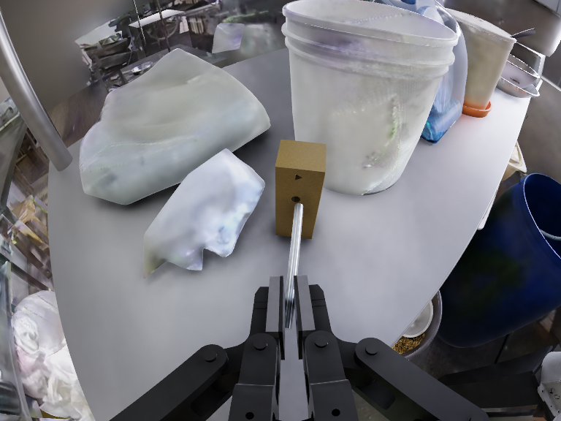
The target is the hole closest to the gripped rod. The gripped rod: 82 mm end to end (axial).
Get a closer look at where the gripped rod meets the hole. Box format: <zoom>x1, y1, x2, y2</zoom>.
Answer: <zoom>260, 170, 360, 270</zoom>
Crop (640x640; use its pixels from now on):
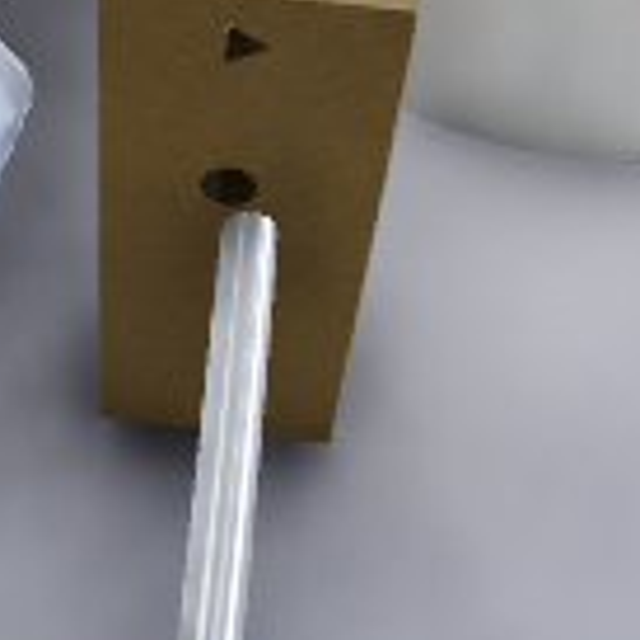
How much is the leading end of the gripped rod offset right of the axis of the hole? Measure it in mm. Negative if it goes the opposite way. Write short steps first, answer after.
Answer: Leading end at [249, 229], hole at [229, 186]
Gap along the axis ≈ 7.2 mm
Pushed straight in, it lands at [255, 177]
Its miss has a component of 24.9 px right
Scale that way ≈ 9.19 px/mm
Offset = 24.9 / 9.19 = 2.7 mm
So: 2.7
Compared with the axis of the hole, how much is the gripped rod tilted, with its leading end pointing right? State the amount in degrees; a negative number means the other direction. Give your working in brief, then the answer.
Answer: Leading end at [249, 229]
30 mm back along its center line: [226, 478]
If it were straight, that would be at [221, 477]
The difference has a component of 5.1 px right
At about 10.5 px/mm, that's 5.1 / 10.5 = 0.5 mm
Its tail end leans asin(0.5 / 30) = 1° that way, so its leading end points left
So: -1
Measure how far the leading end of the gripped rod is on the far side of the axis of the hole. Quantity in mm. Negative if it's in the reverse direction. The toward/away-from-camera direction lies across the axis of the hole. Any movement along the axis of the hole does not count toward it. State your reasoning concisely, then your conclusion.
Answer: Leading end at [249, 229], hole at [229, 186]
Gap along the axis ≈ 7.2 mm
Pushed straight in, it lands at [255, 177]
Its miss has a component of 12.4 px toward the camera
Scale that way ≈ 5.95 px/mm
Offset = 12.4 / 5.95 = 2.1 mm
So: -2.1
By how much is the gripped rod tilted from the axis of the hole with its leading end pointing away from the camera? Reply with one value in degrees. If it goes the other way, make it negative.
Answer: 0
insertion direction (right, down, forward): [0.13, -0.79, 0.60]
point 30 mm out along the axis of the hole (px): [199, 421]
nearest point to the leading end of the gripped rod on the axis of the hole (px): [222, 238]
